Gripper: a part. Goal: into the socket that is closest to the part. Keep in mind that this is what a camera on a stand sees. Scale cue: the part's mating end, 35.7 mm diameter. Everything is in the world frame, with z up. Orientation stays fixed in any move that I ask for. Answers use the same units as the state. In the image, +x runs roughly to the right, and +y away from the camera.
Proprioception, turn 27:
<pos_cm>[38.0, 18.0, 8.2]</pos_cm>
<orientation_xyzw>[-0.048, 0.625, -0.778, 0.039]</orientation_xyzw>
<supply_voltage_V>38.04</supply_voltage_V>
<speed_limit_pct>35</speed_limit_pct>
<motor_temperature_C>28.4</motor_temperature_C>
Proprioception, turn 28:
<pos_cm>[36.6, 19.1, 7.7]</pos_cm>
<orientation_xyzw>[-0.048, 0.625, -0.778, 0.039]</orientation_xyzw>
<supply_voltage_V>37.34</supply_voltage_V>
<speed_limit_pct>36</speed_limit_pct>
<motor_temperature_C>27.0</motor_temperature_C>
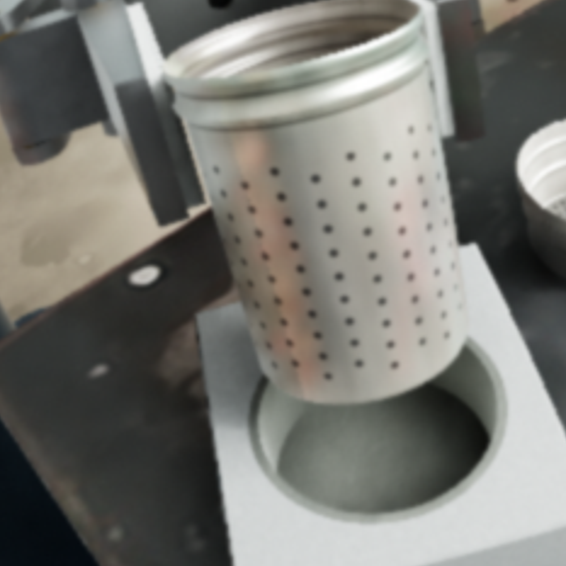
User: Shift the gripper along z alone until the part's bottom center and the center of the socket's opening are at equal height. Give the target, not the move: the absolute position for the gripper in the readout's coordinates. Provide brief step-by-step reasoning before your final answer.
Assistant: Now at [36.6, 19.1, 7.7]
Move by [0.0, 0.0, -0.8]
x: 36.6 + 0.0 = 36.6
y: 19.1 + 0.0 = 19.1
z: 7.7 - 0.8 = 6.9
Answer: [36.6, 19.1, 6.9]

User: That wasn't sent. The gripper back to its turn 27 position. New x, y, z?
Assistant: [38.0, 18.0, 8.2]
